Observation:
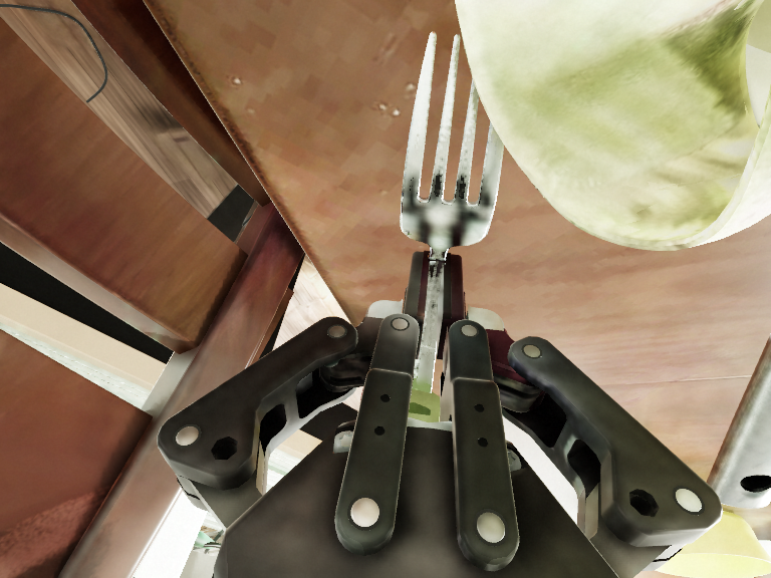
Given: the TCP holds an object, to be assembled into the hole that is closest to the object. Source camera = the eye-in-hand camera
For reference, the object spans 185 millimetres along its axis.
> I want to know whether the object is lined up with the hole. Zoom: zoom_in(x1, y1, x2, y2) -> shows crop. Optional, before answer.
zoom_in(330, 280, 480, 430)
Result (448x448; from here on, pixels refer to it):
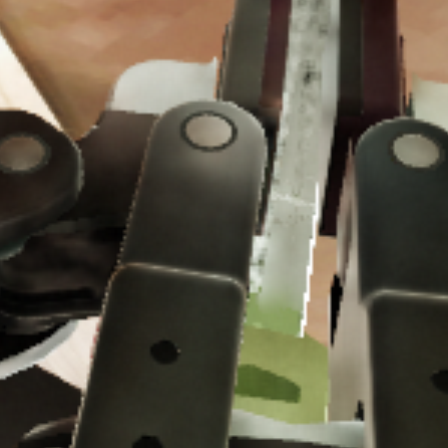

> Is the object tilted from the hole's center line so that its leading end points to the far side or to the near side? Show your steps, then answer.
Leading end at (255, 325)
50 mm back along its center line: (275, 194)
If it were straight, that would be at (274, 174)
The difference has a component of 19.0 px to the near side
At about 5.16 px/mm, that's 19.0 / 5.16 = 3.7 mm
Its back end leans asin(3.7 / 50) = 4° that way, so its leading end points to the far side
Answer: Far side

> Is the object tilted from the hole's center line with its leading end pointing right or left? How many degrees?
Left, 1°

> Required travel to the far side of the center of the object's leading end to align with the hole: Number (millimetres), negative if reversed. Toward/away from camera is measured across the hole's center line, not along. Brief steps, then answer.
Leading end at (255, 325), hole at (247, 380)
Gap along the axis ≈ 22.5 mm
Pushed straight in, it lands at (248, 380)
Its miss has a component of 0.2 px to the far side
Scale that way ≈ 4.56 px/mm
Offset = 0.2 / 4.56 = 0.0 mm
Answer: 0.0
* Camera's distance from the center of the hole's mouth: 27.7 cm
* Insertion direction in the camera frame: [-0.01, 0.66, 0.75]
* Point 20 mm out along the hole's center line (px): (253, 332)
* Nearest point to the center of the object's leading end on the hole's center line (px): (254, 326)
